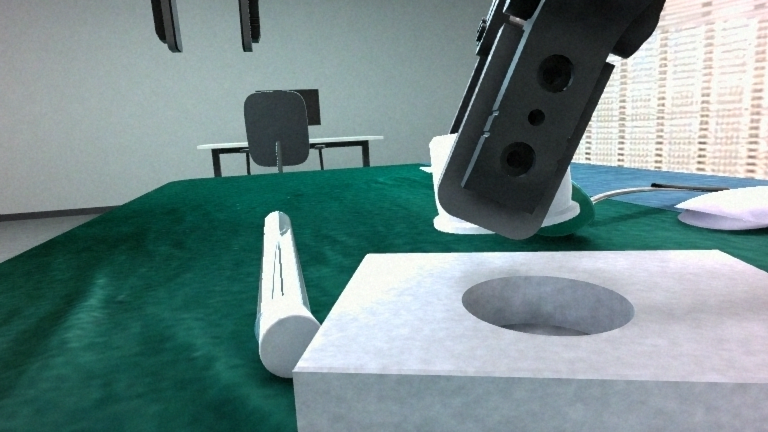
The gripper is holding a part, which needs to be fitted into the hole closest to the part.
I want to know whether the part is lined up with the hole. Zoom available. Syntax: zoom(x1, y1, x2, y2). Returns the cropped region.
zoom(340, 72, 700, 432)
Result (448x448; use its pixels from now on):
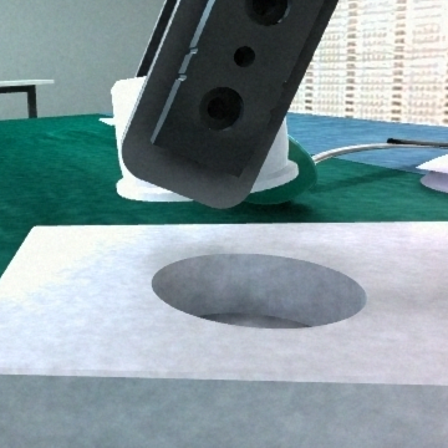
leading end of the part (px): [204, 180]
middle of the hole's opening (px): [253, 284]
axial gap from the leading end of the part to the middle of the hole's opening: 16.2 mm
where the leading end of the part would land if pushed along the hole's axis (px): [204, 258]

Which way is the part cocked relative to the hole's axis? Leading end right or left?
right

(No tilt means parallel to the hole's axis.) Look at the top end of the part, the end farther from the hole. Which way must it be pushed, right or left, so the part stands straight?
Right

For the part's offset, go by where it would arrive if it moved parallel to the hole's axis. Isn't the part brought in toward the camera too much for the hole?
No

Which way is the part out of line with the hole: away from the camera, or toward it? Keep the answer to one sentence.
It is out of line away from the camera.
